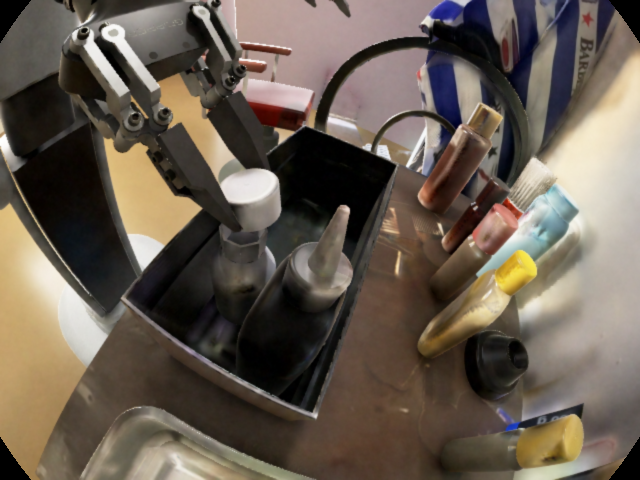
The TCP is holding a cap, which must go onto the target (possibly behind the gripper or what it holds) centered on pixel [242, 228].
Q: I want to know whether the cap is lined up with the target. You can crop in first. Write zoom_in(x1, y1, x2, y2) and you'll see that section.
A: zoom_in(180, 160, 310, 290)
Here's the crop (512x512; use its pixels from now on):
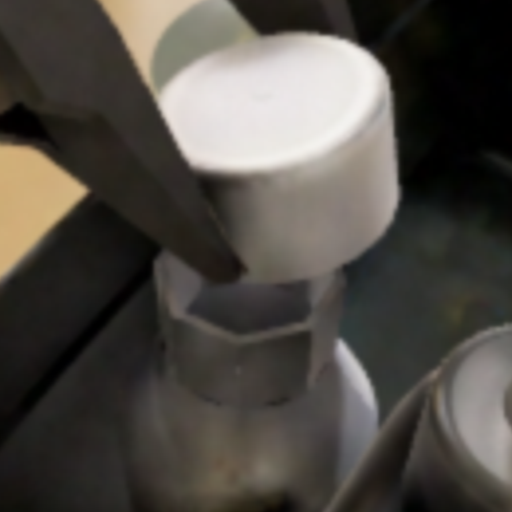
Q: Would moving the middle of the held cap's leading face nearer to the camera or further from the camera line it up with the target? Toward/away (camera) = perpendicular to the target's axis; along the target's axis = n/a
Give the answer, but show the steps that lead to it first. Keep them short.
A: Bottom at (286, 204), target at (248, 268)
Gap along the axis ≈ 6.3 mm
Pushed straight on, it lands at (284, 235)
Its miss has a component of 34.9 px further from the camera
Scale that way ≈ 5.08 px/mm
Offset = 34.9 / 5.08 = 6.9 mm
So: Nearer
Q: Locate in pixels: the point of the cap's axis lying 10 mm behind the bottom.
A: (273, 150)
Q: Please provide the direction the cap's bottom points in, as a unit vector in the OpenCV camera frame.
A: [0.00, 0.66, 0.75]
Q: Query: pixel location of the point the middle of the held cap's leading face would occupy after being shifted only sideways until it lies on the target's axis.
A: (248, 237)
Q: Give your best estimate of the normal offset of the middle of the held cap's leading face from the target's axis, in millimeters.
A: 8.5
